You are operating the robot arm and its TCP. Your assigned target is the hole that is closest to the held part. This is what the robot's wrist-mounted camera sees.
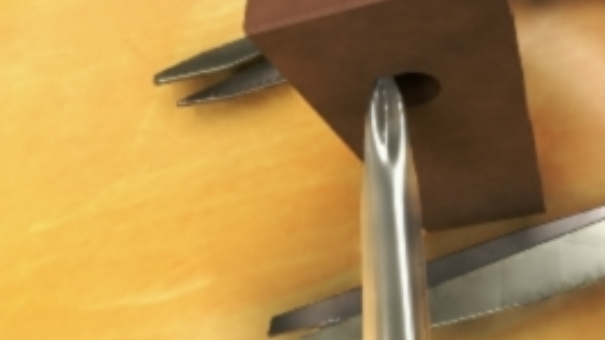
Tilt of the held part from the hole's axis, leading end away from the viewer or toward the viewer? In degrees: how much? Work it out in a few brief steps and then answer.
If it were straight, the held part would be seen about 56° from end-on
It's seen about 60° from end-on
Its back end leans 60 - 56 = 4° away from the viewer, so its leading end points toward the viewer
Answer: Toward, 4°

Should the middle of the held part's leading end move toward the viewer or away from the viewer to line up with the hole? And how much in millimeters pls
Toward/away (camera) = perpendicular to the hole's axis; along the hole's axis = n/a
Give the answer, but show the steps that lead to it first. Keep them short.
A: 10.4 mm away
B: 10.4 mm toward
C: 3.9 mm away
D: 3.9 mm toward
Leading end at x=384, y=81, hole at x=409, y=90
Gap along the axis ≈ 0.9 mm
Pushed straight in, it lands at x=384, y=75
Its miss has a component of 17.6 px toward the viewer
Scale that way ≈ 4.55 px/mm
Offset = 17.6 / 4.55 = 3.9 mm
Answer: C

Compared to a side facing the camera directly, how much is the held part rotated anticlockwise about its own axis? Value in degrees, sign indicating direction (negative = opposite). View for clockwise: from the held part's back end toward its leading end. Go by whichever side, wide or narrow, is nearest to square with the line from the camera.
2
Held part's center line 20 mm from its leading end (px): x=392, y=260
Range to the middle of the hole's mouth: 6.3 cm
